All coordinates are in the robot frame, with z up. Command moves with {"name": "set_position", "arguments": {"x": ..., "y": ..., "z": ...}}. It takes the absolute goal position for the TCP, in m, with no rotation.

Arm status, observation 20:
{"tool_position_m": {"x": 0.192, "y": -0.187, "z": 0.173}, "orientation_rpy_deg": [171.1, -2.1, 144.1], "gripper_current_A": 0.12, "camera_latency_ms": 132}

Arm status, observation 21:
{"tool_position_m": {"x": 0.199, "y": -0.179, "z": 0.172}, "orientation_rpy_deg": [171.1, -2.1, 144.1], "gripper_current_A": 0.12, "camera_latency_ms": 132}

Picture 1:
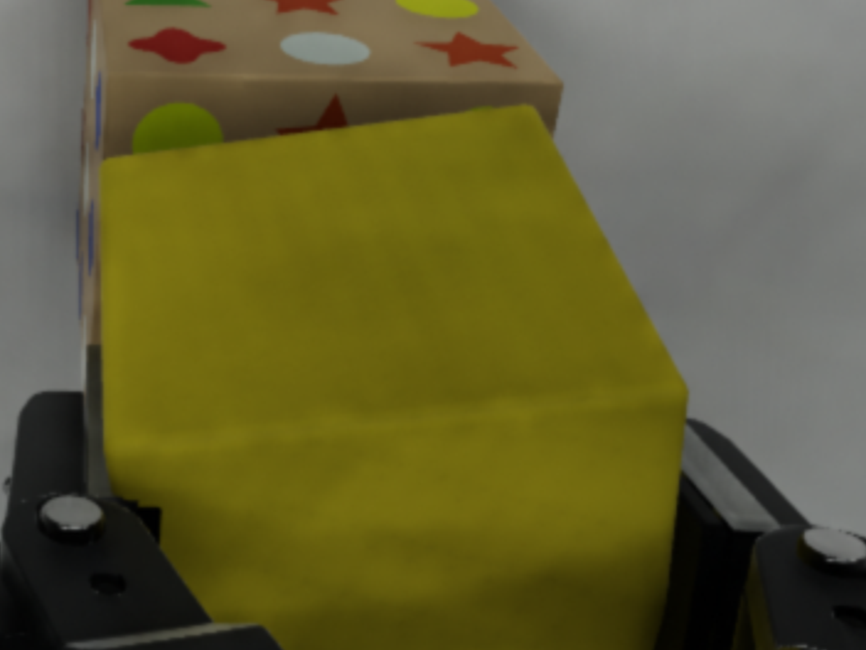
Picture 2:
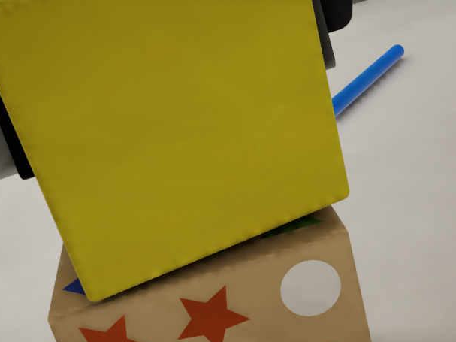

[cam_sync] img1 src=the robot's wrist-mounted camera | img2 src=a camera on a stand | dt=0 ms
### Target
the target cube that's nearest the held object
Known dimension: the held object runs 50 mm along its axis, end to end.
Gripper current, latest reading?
0.12 A

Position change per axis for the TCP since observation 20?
{"x": 0.007, "y": 0.008, "z": -0.001}

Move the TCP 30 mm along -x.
{"name": "set_position", "arguments": {"x": 0.169, "y": -0.179, "z": 0.172}}

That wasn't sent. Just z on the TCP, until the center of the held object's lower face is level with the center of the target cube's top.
{"name": "set_position", "arguments": {"x": 0.199, "y": -0.179, "z": 0.168}}
